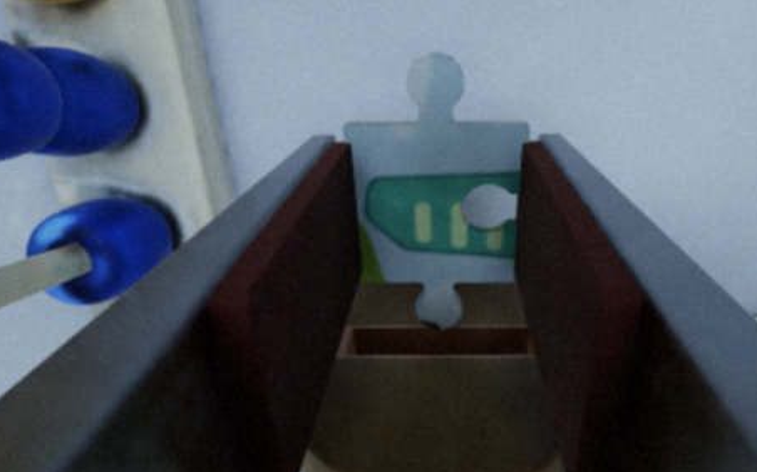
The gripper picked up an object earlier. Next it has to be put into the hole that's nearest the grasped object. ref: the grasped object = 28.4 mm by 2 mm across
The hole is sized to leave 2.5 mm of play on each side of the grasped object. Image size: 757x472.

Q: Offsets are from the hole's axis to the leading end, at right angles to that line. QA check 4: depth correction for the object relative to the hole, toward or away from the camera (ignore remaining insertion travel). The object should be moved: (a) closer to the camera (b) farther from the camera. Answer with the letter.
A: a
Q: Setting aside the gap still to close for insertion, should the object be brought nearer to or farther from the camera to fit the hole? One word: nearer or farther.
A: nearer
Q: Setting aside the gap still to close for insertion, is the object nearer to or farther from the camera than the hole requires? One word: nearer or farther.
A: farther
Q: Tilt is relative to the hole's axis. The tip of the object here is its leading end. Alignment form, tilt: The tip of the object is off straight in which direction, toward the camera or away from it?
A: The tip is off straight by 2° toward the camera.
